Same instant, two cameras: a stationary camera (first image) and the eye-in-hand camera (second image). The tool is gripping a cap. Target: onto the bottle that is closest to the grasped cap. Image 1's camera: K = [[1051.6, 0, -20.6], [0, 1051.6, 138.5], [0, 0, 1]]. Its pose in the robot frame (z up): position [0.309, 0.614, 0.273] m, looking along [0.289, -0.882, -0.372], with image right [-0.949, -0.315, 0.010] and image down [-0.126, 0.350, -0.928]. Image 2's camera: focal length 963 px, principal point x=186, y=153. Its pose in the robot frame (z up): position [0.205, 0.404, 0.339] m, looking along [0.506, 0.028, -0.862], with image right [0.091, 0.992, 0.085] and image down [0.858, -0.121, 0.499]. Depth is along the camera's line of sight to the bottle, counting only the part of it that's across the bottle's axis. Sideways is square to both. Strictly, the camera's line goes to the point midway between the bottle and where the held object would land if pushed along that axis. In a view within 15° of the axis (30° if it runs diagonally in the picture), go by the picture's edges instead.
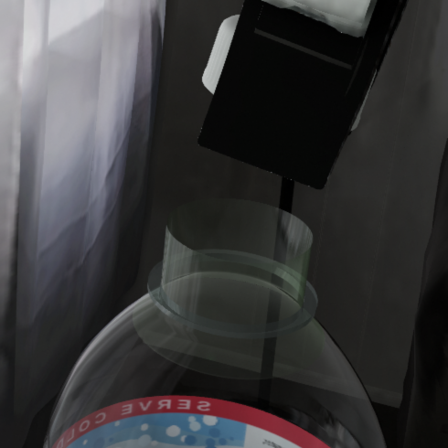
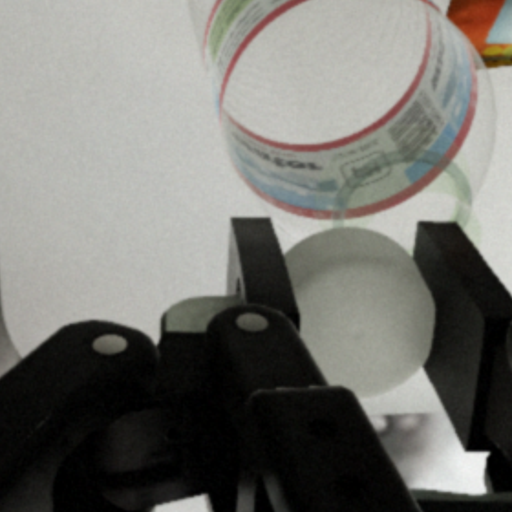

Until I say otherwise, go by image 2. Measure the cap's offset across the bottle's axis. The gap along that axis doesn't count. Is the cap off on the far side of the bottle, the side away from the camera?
No
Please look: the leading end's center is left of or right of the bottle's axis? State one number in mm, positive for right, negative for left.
-16.4
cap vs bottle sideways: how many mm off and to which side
16.4 mm, left
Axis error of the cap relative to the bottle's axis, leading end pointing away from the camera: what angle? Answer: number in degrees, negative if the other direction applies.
11
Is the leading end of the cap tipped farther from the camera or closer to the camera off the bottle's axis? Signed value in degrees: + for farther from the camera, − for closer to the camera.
11
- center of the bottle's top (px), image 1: x=231, y=286
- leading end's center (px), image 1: x=279, y=99
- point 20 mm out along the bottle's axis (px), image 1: x=243, y=179
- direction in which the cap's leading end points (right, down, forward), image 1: [-0.21, 0.90, 0.39]
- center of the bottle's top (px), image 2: x=403, y=213
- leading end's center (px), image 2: x=343, y=300
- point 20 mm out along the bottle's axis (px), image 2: x=433, y=274
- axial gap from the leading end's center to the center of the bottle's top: 28.2 mm
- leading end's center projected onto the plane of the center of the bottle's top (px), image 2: x=311, y=210
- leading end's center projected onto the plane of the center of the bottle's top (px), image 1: x=261, y=242
